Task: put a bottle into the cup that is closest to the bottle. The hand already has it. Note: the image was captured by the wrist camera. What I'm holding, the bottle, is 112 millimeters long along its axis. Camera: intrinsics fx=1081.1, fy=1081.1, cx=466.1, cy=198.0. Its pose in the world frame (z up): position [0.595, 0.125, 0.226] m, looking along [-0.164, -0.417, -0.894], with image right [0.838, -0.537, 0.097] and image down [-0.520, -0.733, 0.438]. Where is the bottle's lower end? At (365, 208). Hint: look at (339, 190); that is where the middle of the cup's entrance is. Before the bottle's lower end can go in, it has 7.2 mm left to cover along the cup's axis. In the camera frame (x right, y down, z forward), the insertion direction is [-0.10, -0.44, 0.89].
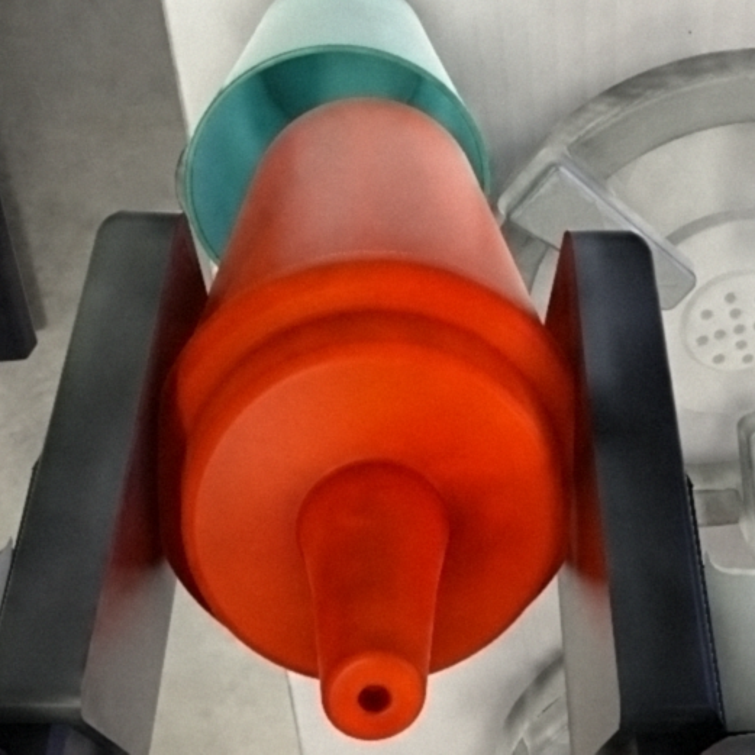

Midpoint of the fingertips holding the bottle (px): (382, 278)
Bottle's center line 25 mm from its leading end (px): (366, 254)
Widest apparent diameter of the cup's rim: 291 px
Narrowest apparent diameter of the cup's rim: 259 px
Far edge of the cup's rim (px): (340, 314)
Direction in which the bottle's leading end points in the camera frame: [-0.10, -0.24, 0.97]
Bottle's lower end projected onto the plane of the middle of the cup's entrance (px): (364, 188)
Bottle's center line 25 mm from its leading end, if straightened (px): (368, 291)
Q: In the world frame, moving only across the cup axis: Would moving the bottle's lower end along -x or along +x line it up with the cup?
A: -x
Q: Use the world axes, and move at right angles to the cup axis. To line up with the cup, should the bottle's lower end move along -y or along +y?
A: +y
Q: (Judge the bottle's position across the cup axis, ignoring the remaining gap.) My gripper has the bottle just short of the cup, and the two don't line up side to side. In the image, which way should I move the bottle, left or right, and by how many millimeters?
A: Left, 4 mm
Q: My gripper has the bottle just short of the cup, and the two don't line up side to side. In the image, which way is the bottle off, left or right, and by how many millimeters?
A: Right, 4 mm
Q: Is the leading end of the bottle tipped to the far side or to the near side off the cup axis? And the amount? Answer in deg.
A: 12° to the far side
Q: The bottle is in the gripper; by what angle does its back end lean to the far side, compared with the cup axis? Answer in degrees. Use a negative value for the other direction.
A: -12
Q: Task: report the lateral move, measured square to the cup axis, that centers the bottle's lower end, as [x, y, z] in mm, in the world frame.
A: [-3.6, 2.0, 0.0]
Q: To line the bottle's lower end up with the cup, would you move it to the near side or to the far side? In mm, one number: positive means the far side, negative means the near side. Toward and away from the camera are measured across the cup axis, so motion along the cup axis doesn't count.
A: 0
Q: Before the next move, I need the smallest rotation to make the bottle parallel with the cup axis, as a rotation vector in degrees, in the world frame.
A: [10, -7, 0]
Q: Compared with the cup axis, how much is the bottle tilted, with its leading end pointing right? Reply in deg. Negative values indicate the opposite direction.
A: 0
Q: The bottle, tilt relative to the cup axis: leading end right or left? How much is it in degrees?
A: 0°
